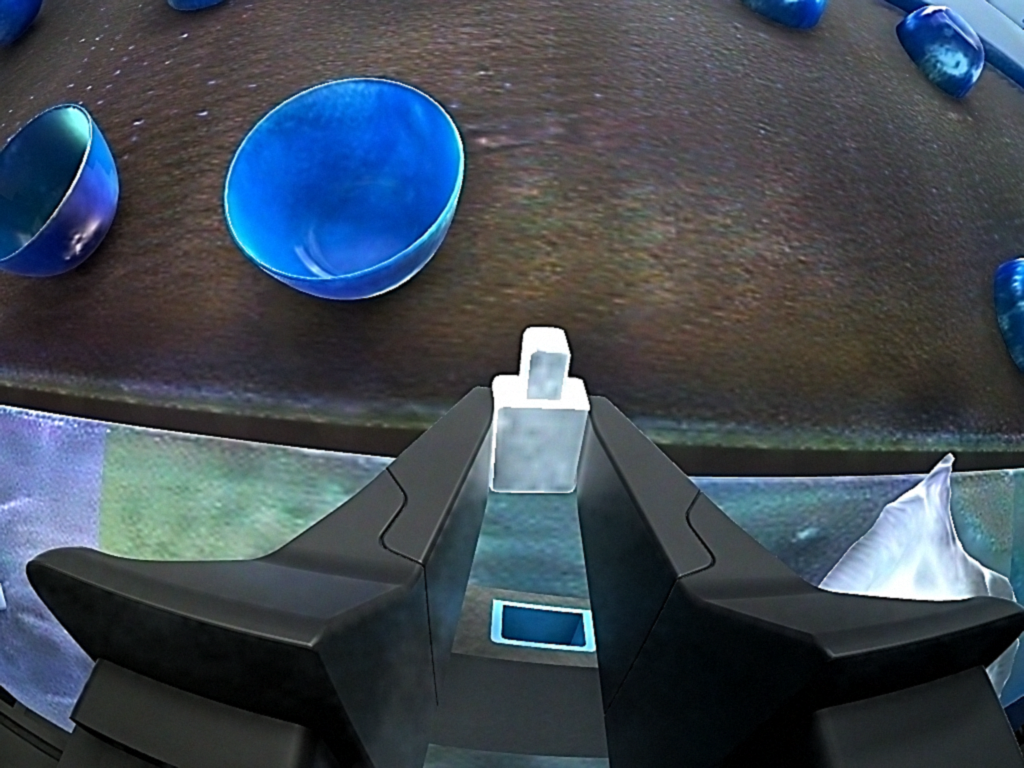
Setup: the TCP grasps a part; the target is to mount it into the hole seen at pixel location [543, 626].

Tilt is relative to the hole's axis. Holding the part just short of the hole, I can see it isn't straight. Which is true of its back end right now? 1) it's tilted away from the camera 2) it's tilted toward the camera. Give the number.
2
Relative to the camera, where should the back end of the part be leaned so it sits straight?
Away from the camera
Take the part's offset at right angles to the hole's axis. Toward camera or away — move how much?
11.3 mm toward the camera.
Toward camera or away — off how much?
11.3 mm away from the camera.
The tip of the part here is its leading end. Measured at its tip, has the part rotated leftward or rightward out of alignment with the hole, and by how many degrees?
Rightward, 3°
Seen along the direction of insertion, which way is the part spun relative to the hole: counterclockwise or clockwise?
It's spun counterclockwise.
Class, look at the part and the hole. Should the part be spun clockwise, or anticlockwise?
clockwise
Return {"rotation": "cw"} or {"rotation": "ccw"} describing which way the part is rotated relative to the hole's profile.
{"rotation": "ccw"}
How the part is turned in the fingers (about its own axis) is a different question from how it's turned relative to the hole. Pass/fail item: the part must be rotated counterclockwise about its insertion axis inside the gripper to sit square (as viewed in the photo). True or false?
False
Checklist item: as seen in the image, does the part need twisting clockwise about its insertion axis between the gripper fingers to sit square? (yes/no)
Yes
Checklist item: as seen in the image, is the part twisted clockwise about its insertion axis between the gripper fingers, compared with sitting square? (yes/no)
No
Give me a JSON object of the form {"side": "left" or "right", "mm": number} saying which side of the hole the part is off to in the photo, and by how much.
{"side": "left", "mm": 10.6}
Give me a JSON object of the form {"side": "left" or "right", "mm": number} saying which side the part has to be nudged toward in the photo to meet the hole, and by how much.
{"side": "right", "mm": 10.6}
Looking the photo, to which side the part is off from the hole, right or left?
Left
